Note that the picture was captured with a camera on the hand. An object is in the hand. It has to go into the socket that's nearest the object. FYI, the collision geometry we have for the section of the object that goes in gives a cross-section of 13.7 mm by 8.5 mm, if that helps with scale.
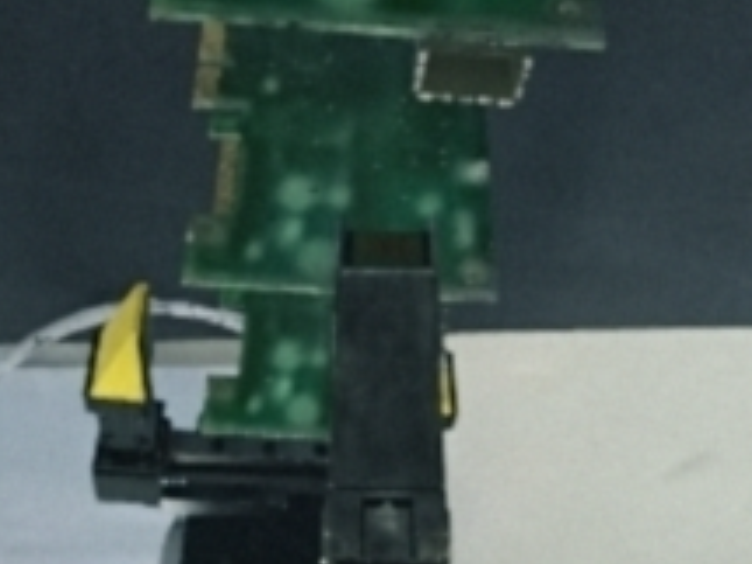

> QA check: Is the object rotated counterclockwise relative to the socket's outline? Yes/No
Yes
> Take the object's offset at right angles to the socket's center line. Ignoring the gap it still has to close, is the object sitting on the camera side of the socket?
No
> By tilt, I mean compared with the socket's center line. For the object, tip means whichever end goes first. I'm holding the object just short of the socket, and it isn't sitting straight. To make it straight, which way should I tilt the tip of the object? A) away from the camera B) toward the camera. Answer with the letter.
B
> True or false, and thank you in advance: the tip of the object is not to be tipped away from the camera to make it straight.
True
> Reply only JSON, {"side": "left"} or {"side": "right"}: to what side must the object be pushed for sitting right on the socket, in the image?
{"side": "right"}
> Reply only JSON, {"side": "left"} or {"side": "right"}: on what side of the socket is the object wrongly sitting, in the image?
{"side": "left"}
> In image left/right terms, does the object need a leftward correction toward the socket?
No
